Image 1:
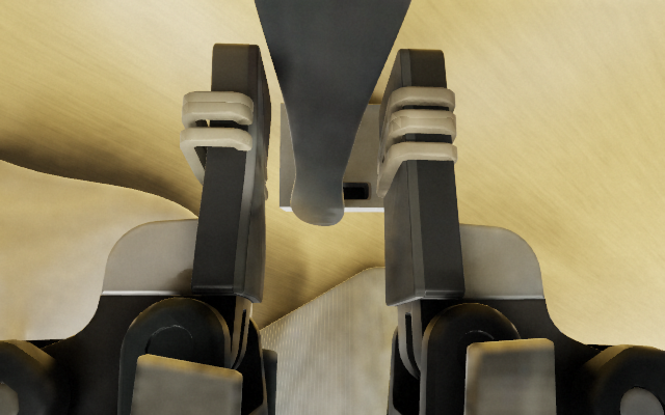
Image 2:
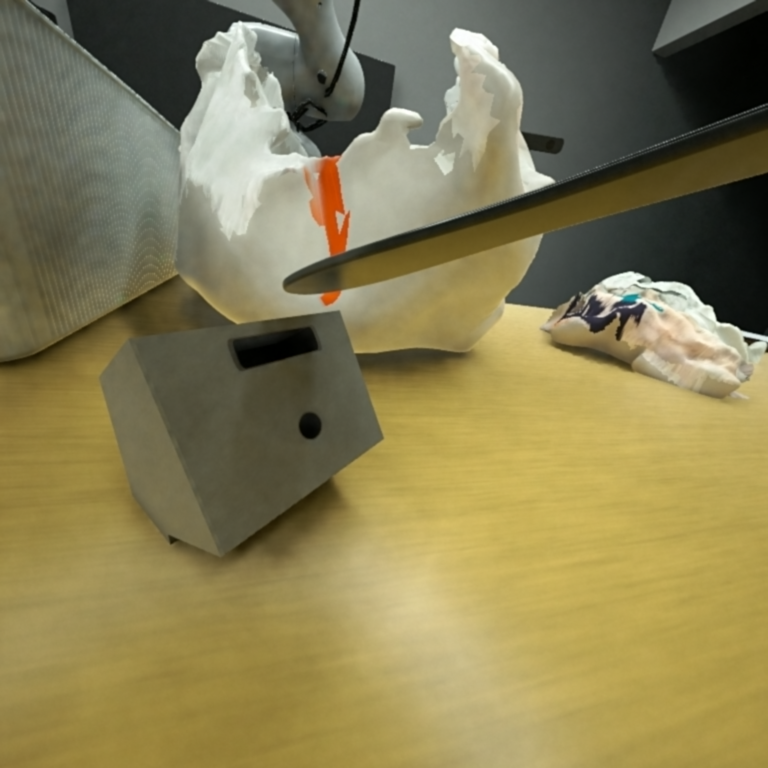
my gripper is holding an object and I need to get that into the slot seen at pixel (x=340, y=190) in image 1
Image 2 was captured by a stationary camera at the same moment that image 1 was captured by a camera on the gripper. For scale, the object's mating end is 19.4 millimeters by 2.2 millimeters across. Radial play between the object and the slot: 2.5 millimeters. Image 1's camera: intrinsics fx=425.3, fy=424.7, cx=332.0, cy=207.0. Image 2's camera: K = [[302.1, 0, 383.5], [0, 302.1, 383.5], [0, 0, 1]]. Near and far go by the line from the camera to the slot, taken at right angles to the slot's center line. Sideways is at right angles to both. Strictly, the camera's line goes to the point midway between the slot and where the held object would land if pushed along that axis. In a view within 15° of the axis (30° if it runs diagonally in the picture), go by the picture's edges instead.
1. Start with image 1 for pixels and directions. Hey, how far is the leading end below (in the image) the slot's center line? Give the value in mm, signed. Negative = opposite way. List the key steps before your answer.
Leading end at [317, 223], slot at [340, 190]
Gap along the axis ≈ 0.5 mm
Pushed straight in, it lands at [317, 223]
Its miss has a component of 32.5 px down in the image
Scale that way ≈ 2.32 px/mm
Offset = 32.5 / 2.32 = 14.0 mm
=> 14.0
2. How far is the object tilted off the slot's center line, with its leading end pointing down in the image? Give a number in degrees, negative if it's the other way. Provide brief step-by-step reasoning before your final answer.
Leading end at [317, 223]
50 mm back along its center line: [319, 189]
If it were straight, that would be at [315, 219]
The difference has a component of 30.6 px up in the image
At about 3.2 px/mm, that's 30.6 / 3.2 = 9.6 mm
Its back end leans asin(9.6 / 50) = 11° that way, so its leading end points down in the image
=> 11
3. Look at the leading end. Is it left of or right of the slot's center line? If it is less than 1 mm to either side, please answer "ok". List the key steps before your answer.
Leading end at [317, 223], slot at [340, 190]
Gap along the axis ≈ 0.5 mm
Pushed straight in, it lands at [317, 223]
Its miss has a component of 23.3 px left
Scale that way ≈ 2.33 px/mm
Offset = 23.3 / 2.33 = 10.0 mm
=> left
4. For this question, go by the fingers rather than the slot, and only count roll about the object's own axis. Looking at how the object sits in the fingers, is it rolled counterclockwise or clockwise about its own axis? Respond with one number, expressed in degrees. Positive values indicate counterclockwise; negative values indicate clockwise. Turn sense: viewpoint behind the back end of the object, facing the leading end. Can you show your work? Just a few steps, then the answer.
Across its leading end, its midline runs from [307, 221] to [326, 224]
Square in the fingers, that would run from [307, 223] to [327, 223]
So it's rolled about 9° clockwise
=> -9
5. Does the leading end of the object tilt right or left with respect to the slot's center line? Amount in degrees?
1° left
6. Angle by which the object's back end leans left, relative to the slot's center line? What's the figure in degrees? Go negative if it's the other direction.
-1
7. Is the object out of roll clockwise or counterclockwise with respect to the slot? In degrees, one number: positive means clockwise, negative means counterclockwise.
9
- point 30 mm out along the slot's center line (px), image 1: [344, 182]
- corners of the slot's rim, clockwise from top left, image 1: [312, 182], [368, 182], [368, 199], [312, 198]
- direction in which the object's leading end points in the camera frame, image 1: [-0.05, 0.25, 0.97]
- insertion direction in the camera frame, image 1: [-0.02, 0.06, 1.00]
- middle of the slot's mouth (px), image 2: [280, 345]
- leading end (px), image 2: [293, 290]
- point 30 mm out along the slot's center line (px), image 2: [361, 305]
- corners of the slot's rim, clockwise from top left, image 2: [230, 340], [311, 326], [319, 349], [242, 369]
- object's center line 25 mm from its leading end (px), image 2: [358, 270]
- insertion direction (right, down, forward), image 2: [-0.75, 0.19, 0.63]
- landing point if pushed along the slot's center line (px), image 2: [292, 291]
